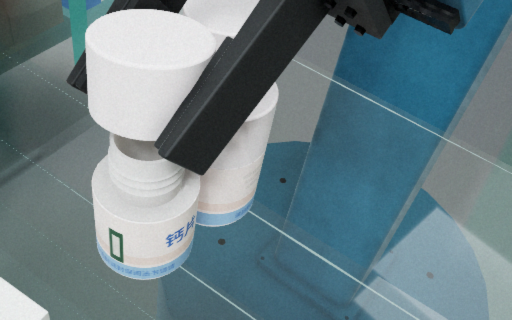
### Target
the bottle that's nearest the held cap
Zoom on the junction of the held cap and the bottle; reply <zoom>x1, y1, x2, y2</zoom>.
<zoom>20, 20, 230, 230</zoom>
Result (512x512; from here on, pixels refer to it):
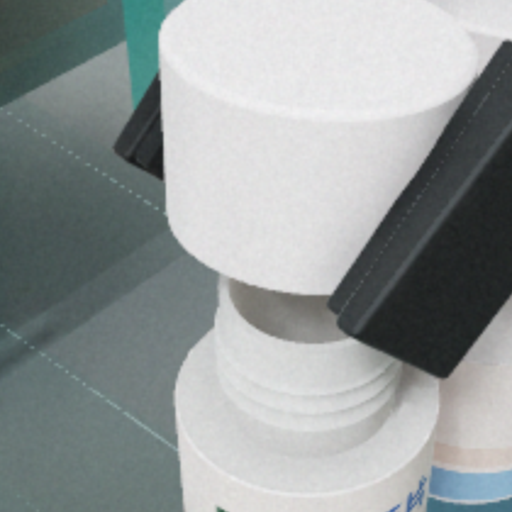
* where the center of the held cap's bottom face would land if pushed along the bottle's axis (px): (315, 259)
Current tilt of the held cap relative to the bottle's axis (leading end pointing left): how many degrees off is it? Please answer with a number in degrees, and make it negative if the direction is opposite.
0
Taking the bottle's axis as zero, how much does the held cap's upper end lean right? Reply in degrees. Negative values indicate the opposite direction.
0
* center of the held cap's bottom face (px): (317, 210)
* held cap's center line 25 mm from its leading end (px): (322, 47)
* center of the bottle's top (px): (312, 283)
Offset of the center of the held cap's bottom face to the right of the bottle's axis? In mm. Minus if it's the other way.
0.4
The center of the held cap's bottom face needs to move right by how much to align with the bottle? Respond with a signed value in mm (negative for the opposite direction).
-0.4
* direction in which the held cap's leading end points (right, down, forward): [-0.15, 0.78, 0.61]
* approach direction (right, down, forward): [-0.16, 0.68, 0.72]
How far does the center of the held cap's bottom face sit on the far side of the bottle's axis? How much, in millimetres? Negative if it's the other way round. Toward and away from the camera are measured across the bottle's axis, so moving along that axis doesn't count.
4.9
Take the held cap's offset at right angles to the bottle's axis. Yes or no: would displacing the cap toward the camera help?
Yes
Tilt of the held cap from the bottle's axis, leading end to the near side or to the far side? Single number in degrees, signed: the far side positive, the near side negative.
-9
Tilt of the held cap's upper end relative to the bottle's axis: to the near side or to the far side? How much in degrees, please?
far side, 9 deg
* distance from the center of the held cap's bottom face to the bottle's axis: 4.9 mm
